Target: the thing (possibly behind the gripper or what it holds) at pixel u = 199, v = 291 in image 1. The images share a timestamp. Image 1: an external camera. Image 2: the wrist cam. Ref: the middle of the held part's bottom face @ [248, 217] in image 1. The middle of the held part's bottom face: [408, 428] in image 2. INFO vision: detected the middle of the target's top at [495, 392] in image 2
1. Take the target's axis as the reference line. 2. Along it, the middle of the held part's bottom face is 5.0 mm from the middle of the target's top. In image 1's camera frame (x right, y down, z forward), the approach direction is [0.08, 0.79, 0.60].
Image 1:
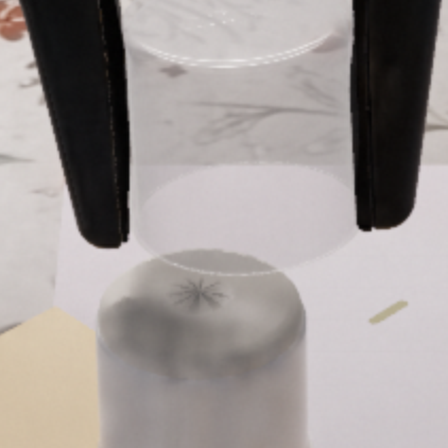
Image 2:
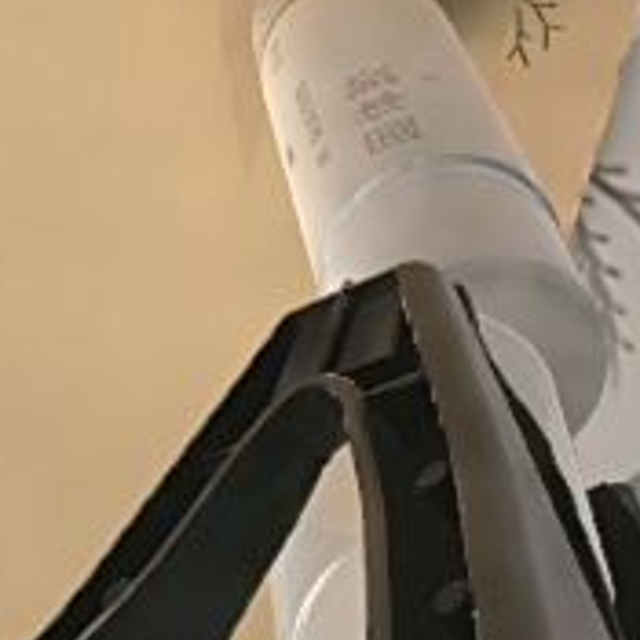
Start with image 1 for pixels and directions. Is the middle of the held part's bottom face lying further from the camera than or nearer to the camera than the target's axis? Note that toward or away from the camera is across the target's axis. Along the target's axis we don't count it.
further
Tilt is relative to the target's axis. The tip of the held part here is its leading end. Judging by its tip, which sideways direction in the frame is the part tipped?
Right
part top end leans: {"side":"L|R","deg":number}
{"side":"L","deg":2.0}
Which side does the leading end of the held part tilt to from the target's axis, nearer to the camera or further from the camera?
nearer
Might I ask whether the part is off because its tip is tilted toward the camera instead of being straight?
Yes
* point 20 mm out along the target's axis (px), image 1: [195, 140]
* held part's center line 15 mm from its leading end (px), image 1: [240, 97]
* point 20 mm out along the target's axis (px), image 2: [550, 526]
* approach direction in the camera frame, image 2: [-0.27, -0.50, 0.83]
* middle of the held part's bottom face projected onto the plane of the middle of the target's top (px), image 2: [398, 396]
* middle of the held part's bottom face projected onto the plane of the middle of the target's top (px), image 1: [248, 254]
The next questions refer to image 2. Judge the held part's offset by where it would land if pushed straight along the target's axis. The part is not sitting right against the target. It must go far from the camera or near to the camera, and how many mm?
Far from the camera, by 3.3 mm.
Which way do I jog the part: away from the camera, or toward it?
away
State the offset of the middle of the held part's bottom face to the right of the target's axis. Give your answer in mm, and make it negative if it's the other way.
-8.2
